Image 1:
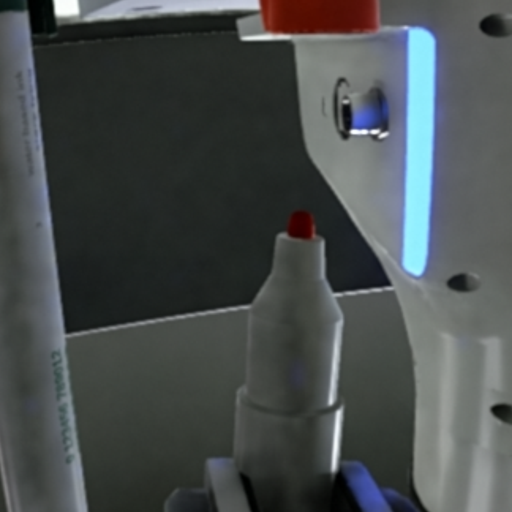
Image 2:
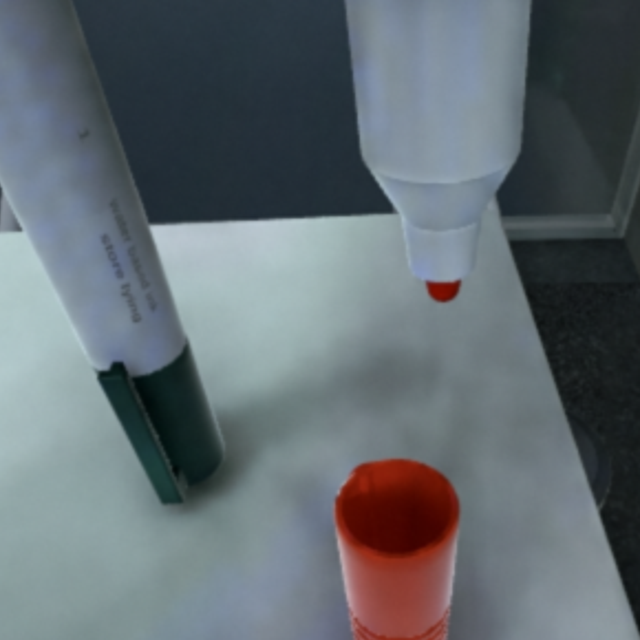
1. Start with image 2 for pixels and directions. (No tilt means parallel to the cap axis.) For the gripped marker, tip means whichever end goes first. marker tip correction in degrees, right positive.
-3

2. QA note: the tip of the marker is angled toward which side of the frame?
Right

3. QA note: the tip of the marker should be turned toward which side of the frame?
Left

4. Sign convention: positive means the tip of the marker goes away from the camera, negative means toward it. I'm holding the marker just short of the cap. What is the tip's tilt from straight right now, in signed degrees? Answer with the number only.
-5

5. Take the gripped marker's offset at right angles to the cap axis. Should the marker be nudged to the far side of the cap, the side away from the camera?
No

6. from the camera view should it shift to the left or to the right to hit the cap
to the left
